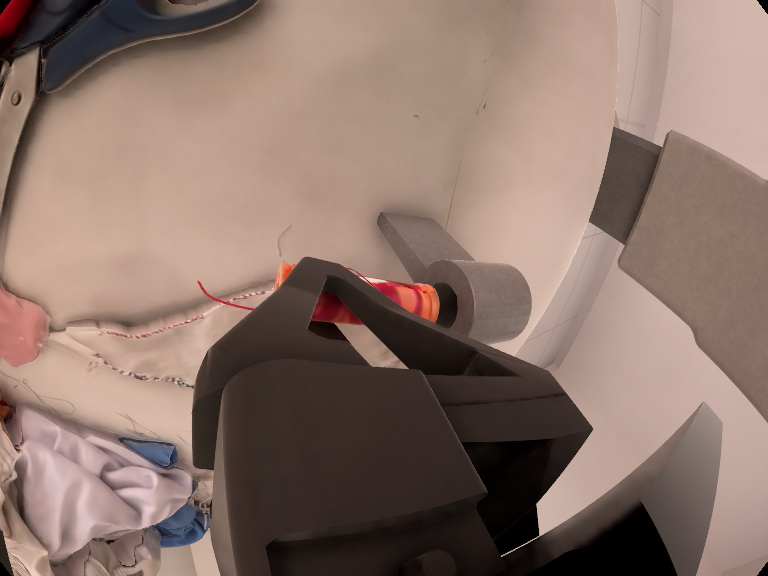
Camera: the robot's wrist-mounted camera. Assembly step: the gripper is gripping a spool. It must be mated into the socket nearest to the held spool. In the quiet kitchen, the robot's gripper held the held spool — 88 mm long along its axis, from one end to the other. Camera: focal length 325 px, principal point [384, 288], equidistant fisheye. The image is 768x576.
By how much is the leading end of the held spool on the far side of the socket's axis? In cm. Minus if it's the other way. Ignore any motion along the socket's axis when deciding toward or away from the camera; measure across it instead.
0.04

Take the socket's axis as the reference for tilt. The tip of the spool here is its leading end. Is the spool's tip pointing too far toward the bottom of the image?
Yes

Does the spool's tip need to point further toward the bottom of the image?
No

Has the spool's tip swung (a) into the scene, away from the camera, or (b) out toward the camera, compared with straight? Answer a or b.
b

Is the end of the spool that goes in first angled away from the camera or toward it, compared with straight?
toward

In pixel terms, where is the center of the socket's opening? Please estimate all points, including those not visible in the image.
[441, 306]

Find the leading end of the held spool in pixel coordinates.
[427, 308]

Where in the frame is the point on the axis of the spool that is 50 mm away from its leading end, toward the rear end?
[304, 293]

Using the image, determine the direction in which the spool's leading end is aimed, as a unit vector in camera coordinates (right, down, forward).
[0.89, 0.13, 0.44]

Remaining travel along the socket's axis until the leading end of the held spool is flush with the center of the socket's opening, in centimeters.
0.73 cm

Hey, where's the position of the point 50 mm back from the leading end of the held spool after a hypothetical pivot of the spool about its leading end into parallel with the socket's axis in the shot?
[306, 314]

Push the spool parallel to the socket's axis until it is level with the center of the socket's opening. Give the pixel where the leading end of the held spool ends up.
[440, 307]
